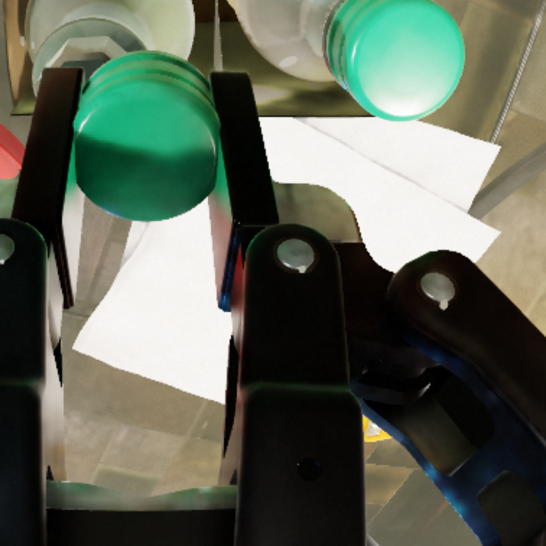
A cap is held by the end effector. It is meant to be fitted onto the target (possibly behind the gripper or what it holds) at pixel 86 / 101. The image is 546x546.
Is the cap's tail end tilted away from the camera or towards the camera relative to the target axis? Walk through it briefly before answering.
If it were straight, the cap would be seen about 20° from end-on
It's seen about 24° from end-on
Its tail end leans 24 - 20 = 4° away from the camera, so its leading end points towards the camera
Answer: away
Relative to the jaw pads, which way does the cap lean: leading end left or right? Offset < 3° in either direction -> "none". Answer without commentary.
none
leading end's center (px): (148, 116)
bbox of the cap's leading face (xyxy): [77, 49, 218, 178]
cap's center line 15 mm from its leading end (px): (146, 154)
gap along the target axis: 7.0 mm
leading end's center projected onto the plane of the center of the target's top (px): (148, 104)
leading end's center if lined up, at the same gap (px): (82, 114)
